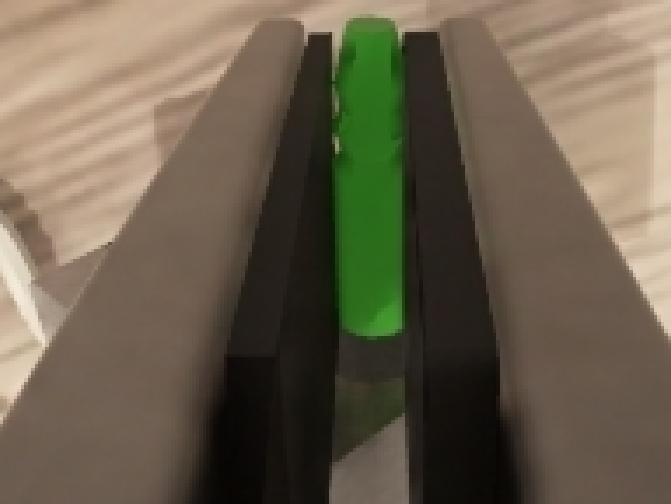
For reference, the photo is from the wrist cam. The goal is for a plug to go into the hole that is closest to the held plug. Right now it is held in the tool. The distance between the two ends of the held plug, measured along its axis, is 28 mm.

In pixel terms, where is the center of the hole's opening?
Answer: (374, 352)
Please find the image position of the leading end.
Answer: (374, 315)
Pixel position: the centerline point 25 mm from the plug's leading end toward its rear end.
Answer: (370, 59)
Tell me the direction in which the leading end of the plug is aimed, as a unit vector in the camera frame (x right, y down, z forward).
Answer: [-0.03, 0.87, 0.50]
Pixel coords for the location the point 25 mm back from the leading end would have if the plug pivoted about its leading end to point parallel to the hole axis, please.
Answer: (348, 58)
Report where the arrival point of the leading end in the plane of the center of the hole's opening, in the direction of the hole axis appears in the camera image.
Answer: (378, 351)
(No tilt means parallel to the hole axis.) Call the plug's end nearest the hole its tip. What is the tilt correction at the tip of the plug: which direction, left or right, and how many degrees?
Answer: Right, 4°
